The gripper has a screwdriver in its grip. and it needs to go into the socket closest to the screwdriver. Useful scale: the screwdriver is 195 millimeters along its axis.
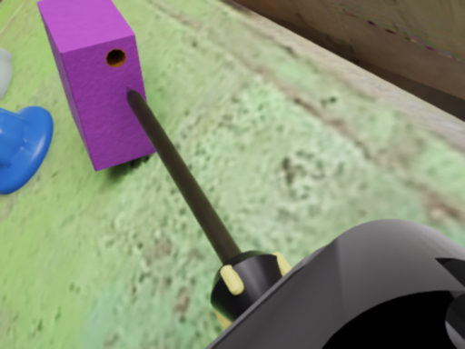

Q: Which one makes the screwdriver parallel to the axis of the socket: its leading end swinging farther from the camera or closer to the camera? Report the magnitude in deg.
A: closer, 0.9°
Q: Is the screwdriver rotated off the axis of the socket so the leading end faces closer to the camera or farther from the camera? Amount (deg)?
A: farther, 0.9°
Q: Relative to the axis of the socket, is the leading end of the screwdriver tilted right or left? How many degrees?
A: left, 0.6°
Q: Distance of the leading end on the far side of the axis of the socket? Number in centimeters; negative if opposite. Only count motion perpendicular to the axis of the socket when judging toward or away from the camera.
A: 0.81
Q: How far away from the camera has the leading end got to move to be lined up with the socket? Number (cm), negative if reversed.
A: -0.81
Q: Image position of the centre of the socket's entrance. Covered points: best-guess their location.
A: [116, 58]
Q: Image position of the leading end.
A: [126, 85]
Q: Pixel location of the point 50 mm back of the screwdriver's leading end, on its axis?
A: [173, 163]
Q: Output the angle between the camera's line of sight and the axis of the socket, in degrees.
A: 31.5°
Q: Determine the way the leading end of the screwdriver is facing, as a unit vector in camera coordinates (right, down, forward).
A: [-0.44, -0.60, 0.67]
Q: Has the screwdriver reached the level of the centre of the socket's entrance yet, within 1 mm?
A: no
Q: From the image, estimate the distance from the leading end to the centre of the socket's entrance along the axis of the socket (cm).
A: 0.70 cm
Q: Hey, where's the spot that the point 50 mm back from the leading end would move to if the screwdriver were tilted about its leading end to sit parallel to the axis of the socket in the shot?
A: [173, 165]
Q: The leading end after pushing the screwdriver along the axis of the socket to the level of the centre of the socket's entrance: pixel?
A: [121, 76]
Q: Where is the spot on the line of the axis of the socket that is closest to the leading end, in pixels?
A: [121, 67]
